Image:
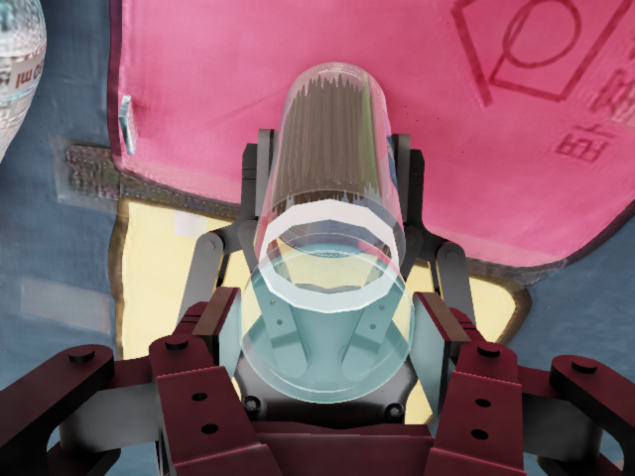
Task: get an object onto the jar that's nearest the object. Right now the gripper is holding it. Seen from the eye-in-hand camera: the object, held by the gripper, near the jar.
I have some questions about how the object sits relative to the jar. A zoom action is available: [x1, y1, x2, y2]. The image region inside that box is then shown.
[200, 100, 500, 400]
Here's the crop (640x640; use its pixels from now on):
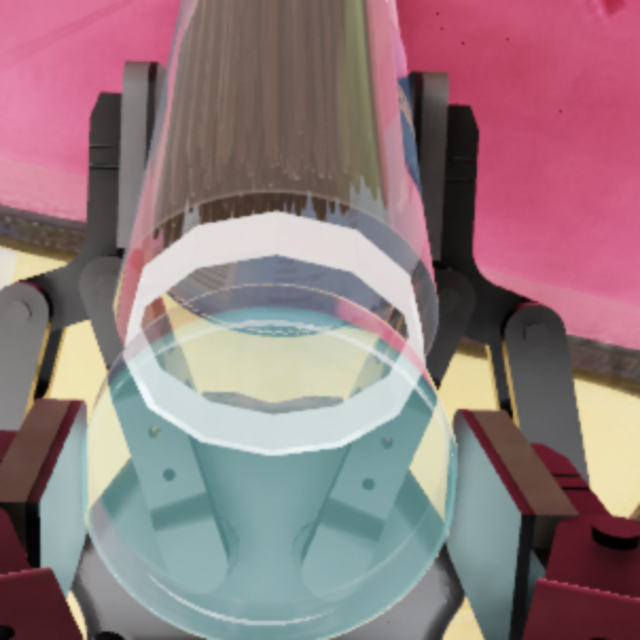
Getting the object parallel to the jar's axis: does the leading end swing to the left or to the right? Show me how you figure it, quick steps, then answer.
Leading end at (267, 451)
10 mm back along its center line: (268, 483)
If it were straight, that would be at (265, 505)
The difference has a component of 2.8 px to the right
At about 6.9 px/mm, that's 2.8 / 6.9 = 0.4 mm
Its back end leans asin(0.4 / 10) = 2° that way, so its leading end points to the left
=> Right
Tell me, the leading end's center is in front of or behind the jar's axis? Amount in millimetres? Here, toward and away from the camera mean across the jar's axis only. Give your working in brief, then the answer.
Leading end at (267, 451), jar at (273, 362)
Gap along the axis ≈ 14.8 mm
Pushed straight on, it lands at (270, 379)
Its miss has a component of 17.7 px away from the viewer
Scale that way ≈ 4.23 px/mm
Offset = 17.7 / 4.23 = 4.2 mm
=> 4.2 mm behind
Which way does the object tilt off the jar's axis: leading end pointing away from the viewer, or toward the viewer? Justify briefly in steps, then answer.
If it were straight, the object would be seen about 51° from end-on
It's seen about 27° from end-on
Its back end leans 51 - 27 = 24° toward the viewer, so its leading end points away from the viewer
=> Away
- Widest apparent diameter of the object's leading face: 356 px
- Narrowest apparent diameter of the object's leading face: 319 px
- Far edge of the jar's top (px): (269, 456)
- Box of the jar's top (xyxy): [124, 249, 422, 455]
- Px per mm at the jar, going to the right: 6.2
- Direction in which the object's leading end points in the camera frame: [-0.01, -0.32, 0.95]
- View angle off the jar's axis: 47°
